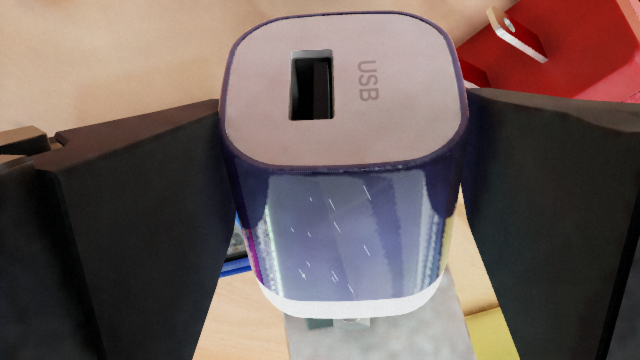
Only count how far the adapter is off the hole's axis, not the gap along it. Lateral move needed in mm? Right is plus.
-6 mm
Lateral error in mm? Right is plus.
6 mm
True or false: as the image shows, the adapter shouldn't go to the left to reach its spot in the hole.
False
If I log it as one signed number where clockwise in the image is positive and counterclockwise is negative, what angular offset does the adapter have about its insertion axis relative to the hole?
10°
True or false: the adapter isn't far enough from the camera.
True
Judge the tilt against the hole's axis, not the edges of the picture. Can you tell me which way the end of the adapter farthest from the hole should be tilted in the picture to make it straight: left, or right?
Right
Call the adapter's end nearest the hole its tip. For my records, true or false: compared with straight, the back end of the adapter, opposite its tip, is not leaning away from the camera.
False
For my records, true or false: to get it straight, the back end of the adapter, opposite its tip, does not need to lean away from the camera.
True
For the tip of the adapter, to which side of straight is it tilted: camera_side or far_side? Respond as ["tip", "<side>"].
["tip", "camera_side"]
